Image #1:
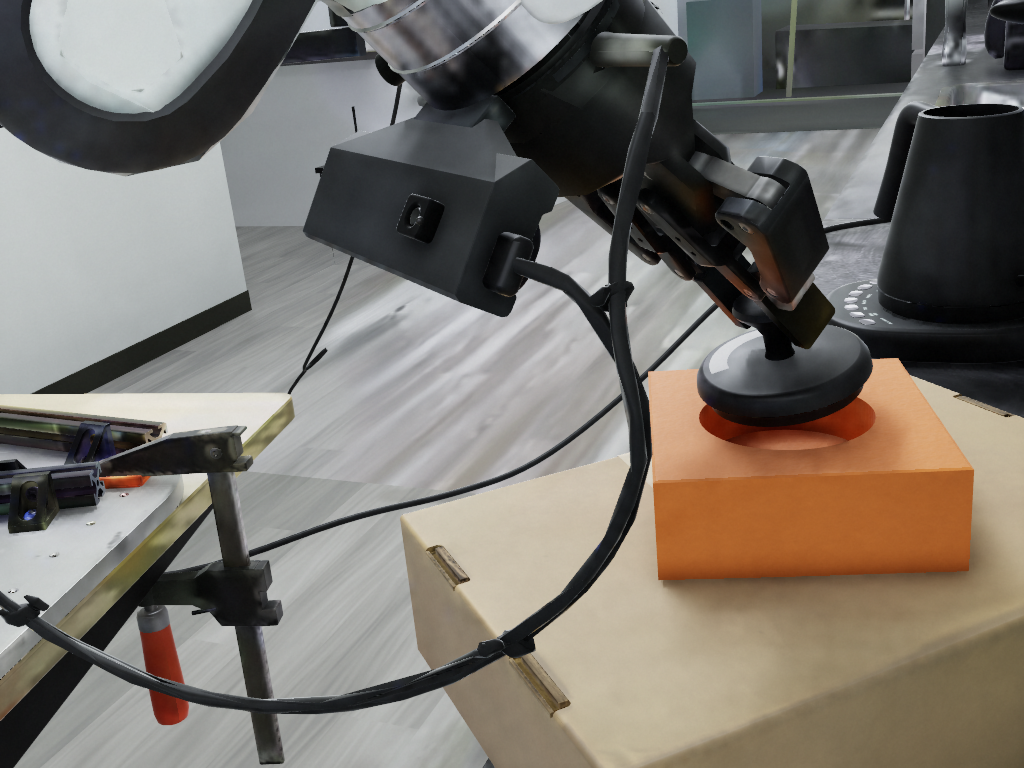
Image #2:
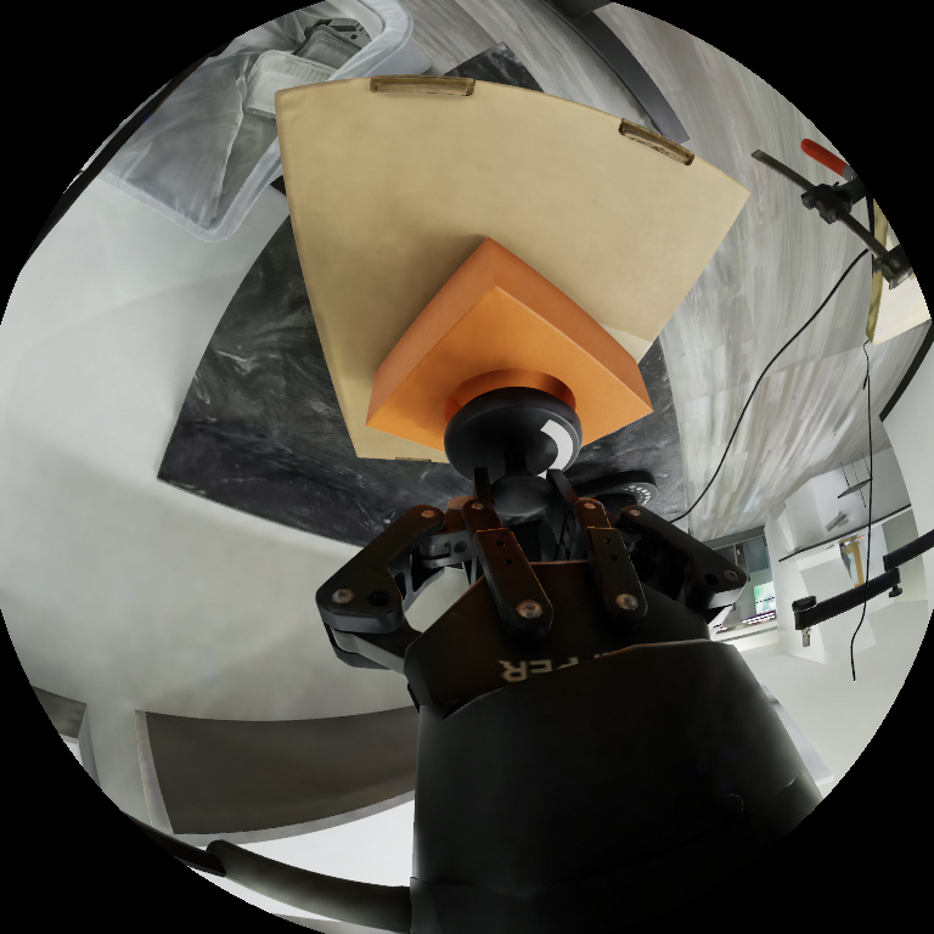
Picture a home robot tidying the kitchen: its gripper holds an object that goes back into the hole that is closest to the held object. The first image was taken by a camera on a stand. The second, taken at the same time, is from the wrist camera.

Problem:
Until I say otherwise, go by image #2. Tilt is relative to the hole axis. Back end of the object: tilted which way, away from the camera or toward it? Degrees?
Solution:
Toward the camera, 10°
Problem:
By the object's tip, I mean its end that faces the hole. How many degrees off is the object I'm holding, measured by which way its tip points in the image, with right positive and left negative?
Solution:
-2°
